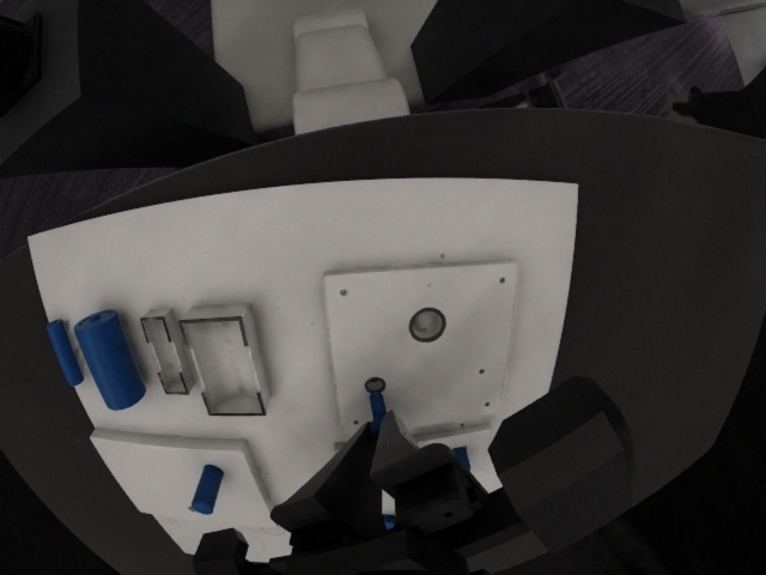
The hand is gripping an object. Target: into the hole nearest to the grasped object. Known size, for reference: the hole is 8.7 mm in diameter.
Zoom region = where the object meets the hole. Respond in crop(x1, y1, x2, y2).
crop(330, 330, 450, 450)
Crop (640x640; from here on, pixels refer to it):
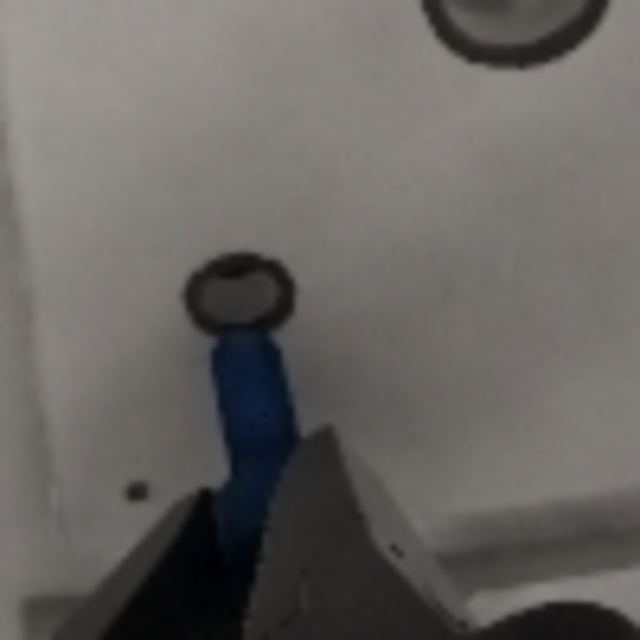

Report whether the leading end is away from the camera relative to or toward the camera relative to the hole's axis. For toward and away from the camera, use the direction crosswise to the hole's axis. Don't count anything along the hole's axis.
away

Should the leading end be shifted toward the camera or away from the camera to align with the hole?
toward

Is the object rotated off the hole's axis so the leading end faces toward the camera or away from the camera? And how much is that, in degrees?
12 degrees toward

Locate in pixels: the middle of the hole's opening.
(240, 297)

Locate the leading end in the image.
(244, 353)

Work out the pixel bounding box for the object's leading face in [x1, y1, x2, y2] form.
[209, 330, 280, 376]

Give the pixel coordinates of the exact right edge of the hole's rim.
(278, 291)

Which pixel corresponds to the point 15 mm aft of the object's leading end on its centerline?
(266, 454)

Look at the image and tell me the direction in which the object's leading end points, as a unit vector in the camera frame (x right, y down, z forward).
[-0.17, -0.50, 0.85]

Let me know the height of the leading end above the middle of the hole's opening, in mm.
3.7

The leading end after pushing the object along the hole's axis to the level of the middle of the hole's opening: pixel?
(241, 334)

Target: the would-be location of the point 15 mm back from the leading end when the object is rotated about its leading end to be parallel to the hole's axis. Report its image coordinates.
(259, 436)

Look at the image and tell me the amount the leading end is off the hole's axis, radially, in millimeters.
5.3
